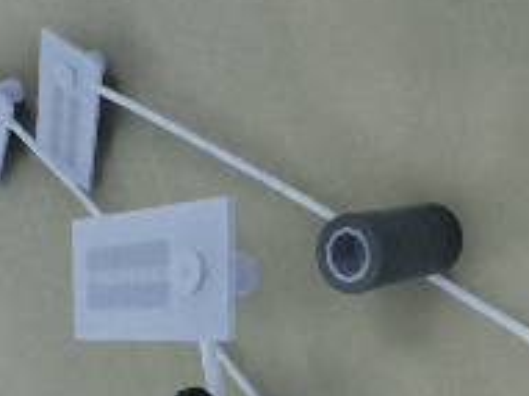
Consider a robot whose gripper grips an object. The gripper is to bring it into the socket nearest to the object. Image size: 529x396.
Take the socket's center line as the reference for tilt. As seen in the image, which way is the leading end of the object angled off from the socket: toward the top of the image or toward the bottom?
bottom
